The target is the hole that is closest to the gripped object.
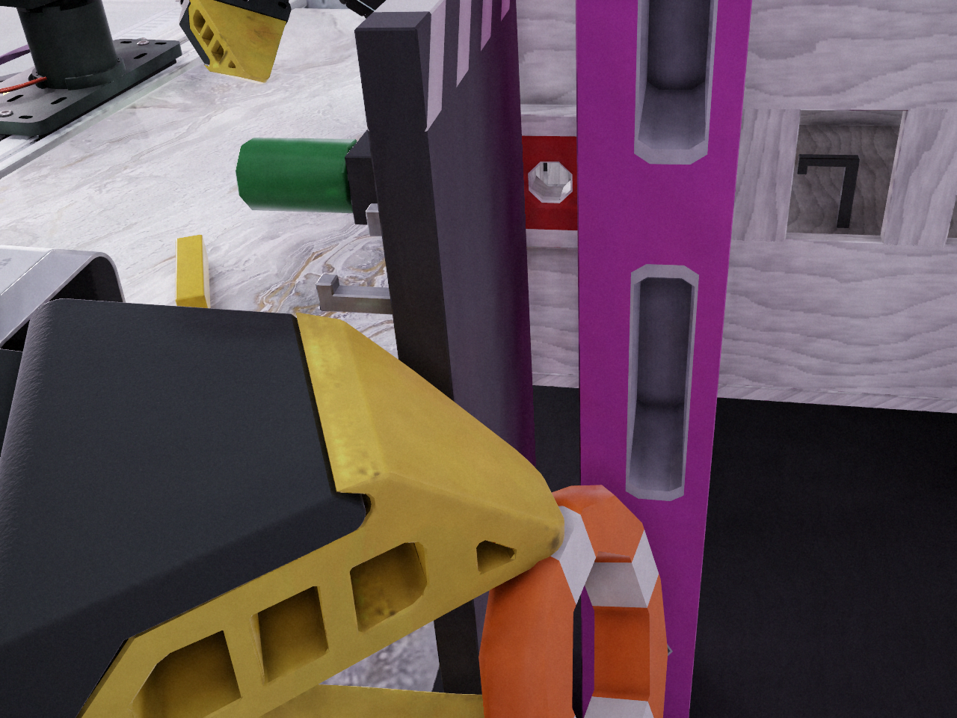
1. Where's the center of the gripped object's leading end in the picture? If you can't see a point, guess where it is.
[626, 545]

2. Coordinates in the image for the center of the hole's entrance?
[659, 391]

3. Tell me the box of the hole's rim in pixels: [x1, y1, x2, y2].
[628, 276, 695, 492]

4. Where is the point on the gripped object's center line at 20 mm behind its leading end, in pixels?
[590, 638]

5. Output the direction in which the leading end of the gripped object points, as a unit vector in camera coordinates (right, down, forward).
[0.38, -0.52, 0.76]

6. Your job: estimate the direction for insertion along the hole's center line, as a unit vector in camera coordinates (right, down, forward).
[0.19, -0.56, 0.81]

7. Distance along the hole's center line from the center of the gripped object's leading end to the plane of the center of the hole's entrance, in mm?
32.0 mm

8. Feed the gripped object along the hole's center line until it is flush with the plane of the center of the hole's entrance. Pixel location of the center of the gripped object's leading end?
[638, 422]

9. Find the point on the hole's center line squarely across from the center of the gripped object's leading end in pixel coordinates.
[650, 513]

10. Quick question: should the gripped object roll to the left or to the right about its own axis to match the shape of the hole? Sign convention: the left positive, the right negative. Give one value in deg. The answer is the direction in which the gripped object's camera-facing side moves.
-17

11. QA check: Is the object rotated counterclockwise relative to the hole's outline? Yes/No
Yes

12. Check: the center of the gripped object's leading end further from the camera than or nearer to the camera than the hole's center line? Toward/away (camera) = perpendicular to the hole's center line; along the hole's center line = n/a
further

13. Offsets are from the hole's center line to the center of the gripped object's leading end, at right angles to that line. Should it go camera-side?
Yes.

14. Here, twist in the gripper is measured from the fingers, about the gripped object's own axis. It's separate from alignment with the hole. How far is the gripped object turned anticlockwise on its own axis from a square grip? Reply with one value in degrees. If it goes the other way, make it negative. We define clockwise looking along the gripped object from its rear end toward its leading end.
19

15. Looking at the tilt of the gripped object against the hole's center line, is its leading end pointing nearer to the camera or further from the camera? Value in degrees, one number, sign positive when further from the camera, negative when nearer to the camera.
0

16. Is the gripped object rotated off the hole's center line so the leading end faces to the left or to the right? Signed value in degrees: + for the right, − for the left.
11

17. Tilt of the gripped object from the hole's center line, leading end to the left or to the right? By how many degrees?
right, 11°

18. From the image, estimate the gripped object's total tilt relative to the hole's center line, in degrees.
11°
